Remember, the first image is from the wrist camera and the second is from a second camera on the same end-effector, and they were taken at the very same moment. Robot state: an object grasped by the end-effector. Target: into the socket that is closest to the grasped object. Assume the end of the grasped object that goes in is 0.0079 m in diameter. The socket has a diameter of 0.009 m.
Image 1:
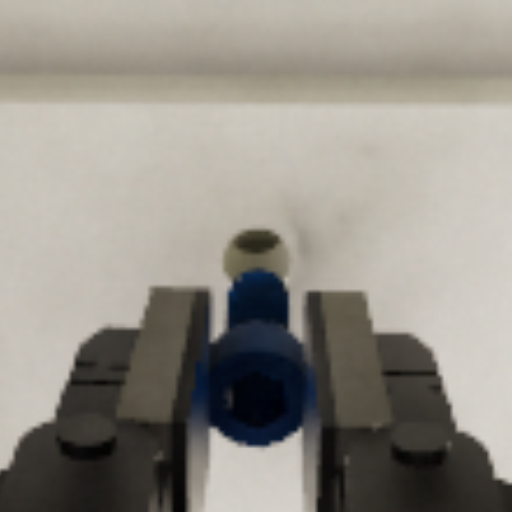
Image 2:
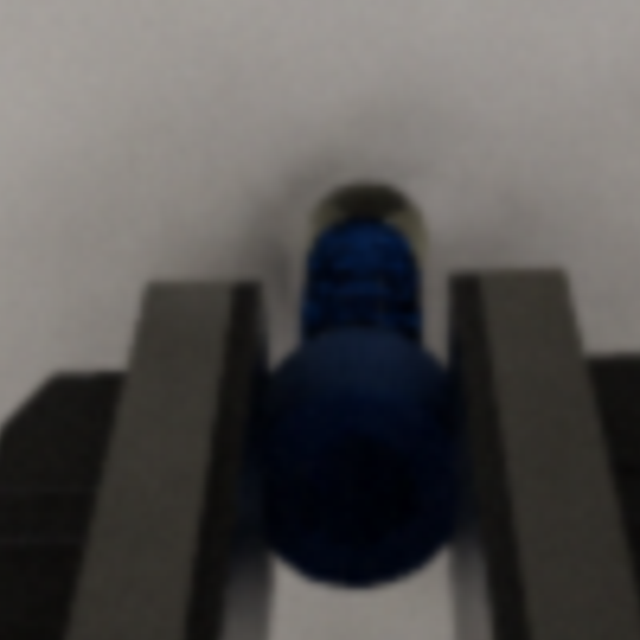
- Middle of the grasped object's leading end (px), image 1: (257, 295)
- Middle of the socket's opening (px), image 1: (256, 260)
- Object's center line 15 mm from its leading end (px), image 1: (257, 348)
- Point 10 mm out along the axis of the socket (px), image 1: (257, 291)
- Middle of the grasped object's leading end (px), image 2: (362, 268)
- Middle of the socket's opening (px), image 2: (365, 242)
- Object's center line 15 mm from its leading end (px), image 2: (360, 377)
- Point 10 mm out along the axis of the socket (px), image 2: (362, 306)
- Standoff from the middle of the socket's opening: 7.6 mm
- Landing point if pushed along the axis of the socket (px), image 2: (365, 221)
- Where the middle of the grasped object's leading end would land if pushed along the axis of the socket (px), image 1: (256, 272)
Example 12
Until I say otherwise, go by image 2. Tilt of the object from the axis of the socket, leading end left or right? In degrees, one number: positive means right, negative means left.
-1.1
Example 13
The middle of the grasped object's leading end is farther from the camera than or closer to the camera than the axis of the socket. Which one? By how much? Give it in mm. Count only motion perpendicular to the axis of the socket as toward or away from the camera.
1.6 mm closer
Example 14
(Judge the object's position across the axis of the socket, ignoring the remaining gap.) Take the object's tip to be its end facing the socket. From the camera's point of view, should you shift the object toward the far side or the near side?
The far side
